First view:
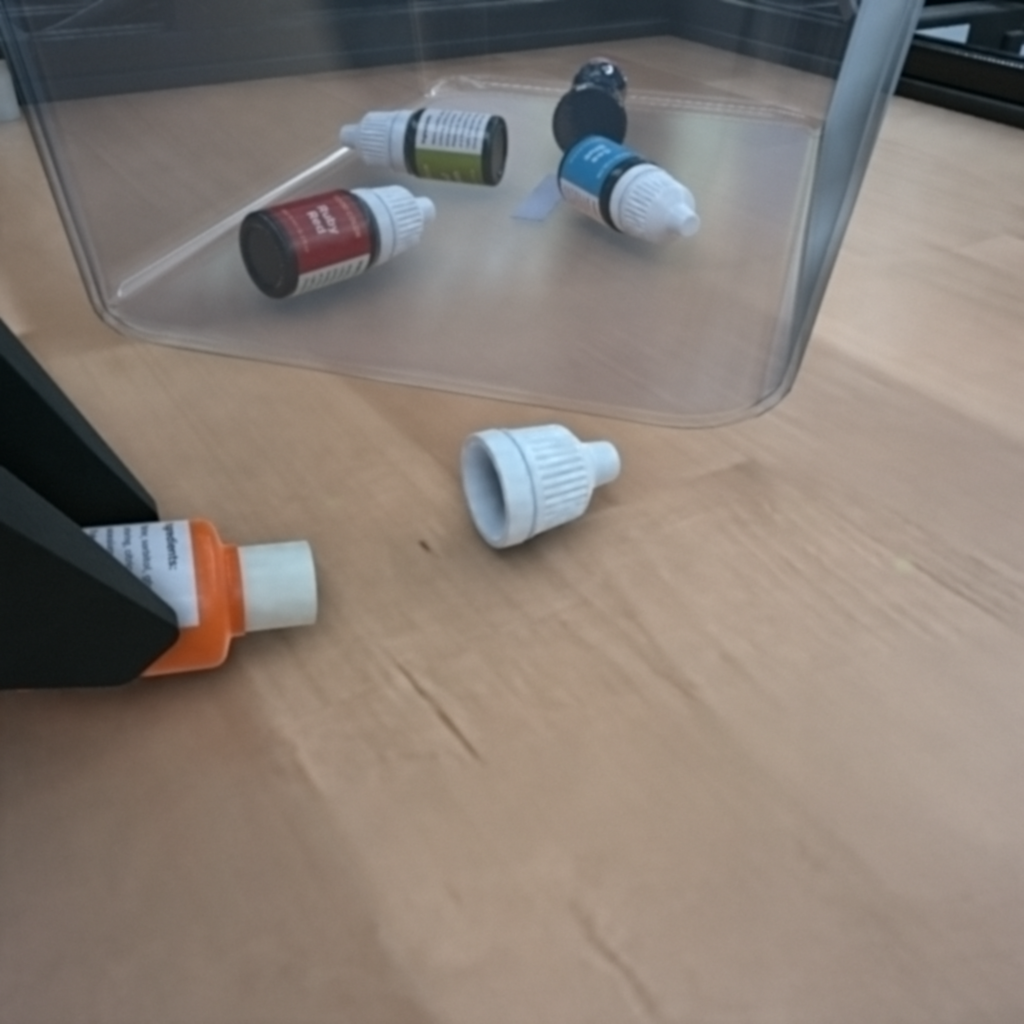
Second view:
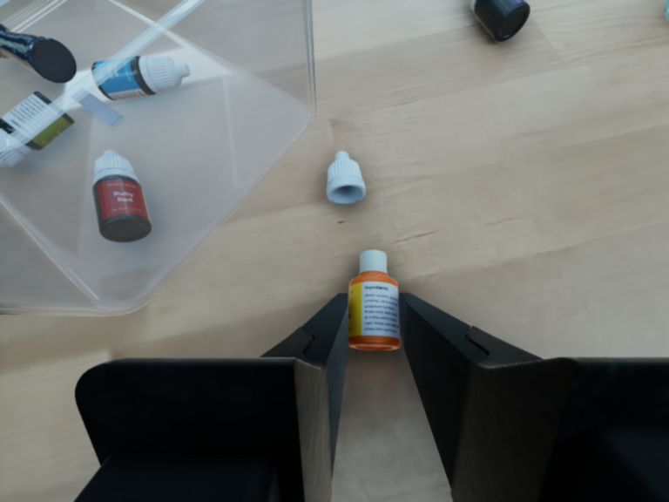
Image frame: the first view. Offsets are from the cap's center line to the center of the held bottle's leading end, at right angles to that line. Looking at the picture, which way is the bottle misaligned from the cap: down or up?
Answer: Down
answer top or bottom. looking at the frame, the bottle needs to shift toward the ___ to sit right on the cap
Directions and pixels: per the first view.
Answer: top
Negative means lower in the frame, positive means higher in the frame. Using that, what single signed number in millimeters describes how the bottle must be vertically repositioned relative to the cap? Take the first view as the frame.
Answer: +6.1 mm
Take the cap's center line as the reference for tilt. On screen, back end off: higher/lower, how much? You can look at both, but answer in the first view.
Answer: Higher, 9°
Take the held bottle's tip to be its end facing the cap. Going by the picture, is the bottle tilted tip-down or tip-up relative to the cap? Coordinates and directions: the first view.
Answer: tip-down
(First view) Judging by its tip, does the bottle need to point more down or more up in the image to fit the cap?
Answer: up
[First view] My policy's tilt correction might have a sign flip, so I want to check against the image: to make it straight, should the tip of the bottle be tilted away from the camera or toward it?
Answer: The tip should be tilted away from the camera.
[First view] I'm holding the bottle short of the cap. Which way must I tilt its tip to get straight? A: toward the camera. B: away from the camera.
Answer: B
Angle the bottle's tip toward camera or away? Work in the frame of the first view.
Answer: away
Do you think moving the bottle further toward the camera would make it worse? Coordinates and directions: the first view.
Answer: Yes
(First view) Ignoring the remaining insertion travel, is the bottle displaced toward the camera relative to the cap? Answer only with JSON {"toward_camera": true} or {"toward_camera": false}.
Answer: {"toward_camera": true}
